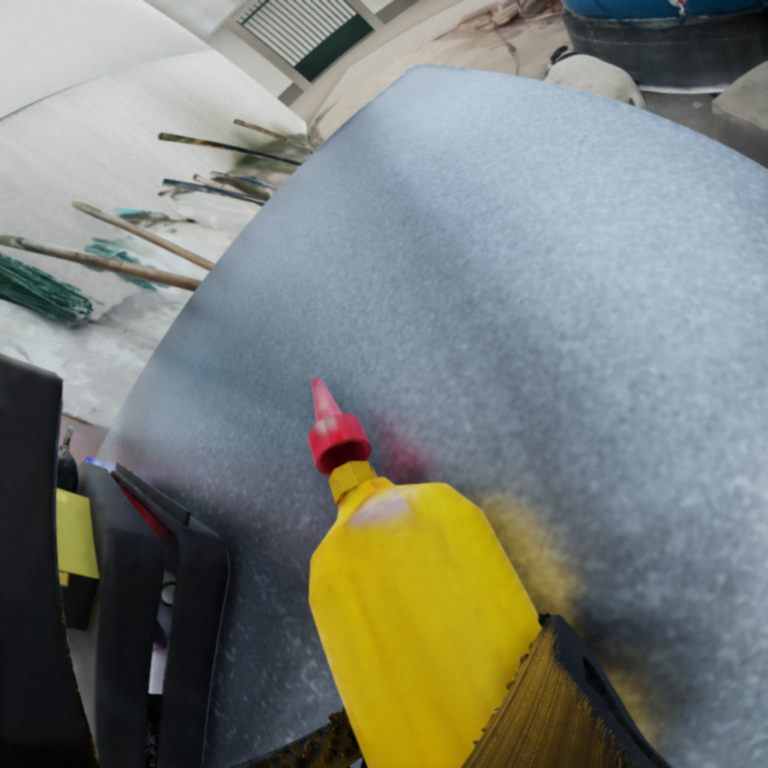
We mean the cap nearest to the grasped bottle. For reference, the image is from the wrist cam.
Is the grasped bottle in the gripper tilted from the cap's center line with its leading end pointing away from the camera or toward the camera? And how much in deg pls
1 degree away

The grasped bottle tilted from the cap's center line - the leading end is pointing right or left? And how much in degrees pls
1 degree right

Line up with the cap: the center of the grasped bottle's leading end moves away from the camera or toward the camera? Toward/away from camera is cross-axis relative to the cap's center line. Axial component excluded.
Toward

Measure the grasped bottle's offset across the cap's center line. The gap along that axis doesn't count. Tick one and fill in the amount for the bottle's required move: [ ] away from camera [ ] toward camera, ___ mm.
Toward camera, 2 mm

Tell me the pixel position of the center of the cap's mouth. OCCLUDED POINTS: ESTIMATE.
(343, 457)

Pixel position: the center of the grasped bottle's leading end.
(351, 474)

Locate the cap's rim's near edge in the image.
(338, 443)

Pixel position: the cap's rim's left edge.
(319, 466)

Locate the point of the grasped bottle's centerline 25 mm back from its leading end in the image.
(376, 542)

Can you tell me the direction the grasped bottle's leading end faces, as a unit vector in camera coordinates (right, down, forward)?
[-0.33, -0.66, 0.68]

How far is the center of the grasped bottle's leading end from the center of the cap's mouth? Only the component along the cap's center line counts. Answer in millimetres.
6 mm

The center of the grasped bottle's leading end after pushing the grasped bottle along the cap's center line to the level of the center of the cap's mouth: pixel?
(346, 460)

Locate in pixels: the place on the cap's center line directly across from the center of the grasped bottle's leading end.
(349, 472)
